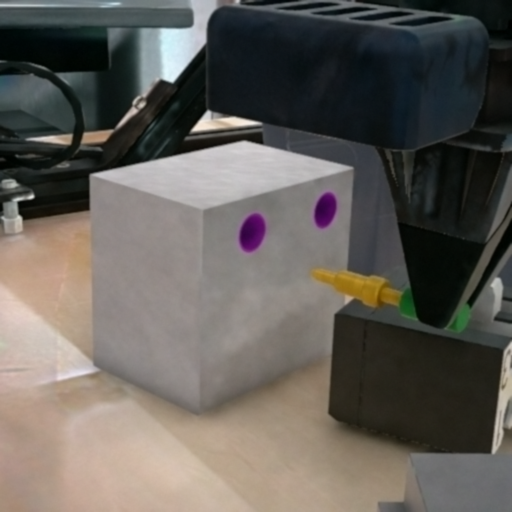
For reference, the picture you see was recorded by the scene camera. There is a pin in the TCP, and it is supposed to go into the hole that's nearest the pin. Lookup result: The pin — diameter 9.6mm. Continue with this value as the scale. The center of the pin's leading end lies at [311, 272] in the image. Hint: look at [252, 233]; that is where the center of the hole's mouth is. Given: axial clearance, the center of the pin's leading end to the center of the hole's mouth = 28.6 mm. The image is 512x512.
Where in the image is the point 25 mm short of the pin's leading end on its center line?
[375, 291]
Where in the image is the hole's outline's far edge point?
[263, 236]
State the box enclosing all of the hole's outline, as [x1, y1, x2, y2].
[240, 215, 264, 250]
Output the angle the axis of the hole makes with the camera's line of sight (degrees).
51
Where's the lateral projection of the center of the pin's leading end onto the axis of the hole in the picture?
[315, 253]
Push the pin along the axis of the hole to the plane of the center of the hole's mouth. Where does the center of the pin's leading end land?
[248, 251]
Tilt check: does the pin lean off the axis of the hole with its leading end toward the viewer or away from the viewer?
Toward
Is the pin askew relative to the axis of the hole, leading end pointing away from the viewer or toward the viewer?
Toward
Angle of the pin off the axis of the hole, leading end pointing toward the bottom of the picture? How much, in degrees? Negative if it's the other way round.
+1
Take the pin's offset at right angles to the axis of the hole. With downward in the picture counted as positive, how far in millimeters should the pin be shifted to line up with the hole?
-6.7 mm
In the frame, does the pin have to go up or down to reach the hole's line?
It has to go up in the frame.
